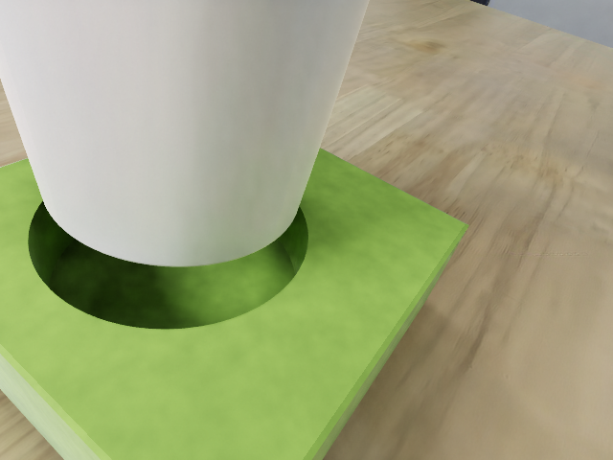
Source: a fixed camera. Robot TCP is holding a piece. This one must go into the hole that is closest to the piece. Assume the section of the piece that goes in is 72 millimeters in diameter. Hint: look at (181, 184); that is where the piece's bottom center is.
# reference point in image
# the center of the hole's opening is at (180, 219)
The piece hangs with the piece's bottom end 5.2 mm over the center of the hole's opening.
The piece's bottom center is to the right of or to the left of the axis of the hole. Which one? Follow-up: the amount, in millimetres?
0.5 mm right
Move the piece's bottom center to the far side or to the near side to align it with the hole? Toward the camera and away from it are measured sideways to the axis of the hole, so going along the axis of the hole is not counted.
near side
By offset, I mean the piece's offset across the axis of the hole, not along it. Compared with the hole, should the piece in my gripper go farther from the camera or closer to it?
It should go closer to the camera.
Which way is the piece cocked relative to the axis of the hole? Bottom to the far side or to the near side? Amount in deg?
1° to the near side
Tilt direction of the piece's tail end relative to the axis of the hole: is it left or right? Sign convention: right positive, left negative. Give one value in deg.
2
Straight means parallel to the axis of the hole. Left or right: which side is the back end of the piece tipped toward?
Right
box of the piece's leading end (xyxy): [43, 126, 297, 270]
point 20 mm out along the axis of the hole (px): (178, 159)
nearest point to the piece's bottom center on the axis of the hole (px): (179, 205)
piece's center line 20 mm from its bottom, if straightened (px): (179, 121)
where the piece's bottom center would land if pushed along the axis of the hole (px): (181, 198)
